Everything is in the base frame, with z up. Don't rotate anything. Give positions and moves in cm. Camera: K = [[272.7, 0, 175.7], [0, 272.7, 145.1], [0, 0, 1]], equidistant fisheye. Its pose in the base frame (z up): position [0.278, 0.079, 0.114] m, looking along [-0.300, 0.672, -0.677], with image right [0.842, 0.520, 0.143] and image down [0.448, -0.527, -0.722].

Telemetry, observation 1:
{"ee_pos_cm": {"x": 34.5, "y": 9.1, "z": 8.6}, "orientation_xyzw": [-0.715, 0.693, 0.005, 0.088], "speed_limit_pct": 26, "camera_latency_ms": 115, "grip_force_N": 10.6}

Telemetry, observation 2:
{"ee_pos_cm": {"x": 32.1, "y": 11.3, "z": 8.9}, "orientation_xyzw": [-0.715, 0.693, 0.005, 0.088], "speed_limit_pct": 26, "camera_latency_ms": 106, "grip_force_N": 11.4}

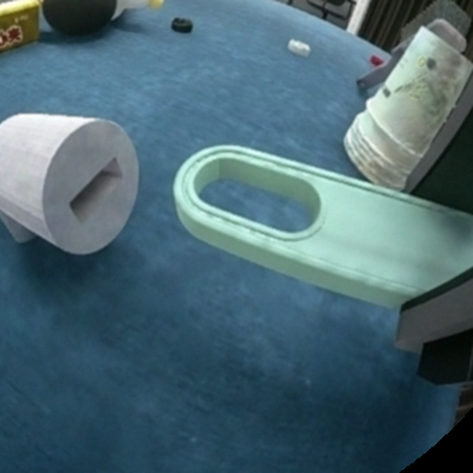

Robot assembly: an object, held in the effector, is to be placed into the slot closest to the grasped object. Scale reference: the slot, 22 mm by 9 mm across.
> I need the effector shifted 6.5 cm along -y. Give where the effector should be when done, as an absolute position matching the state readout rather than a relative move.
{"x": 32.1, "y": 4.8, "z": 8.9}
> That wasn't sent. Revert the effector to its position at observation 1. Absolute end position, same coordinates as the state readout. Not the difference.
{"x": 34.5, "y": 9.1, "z": 8.6}
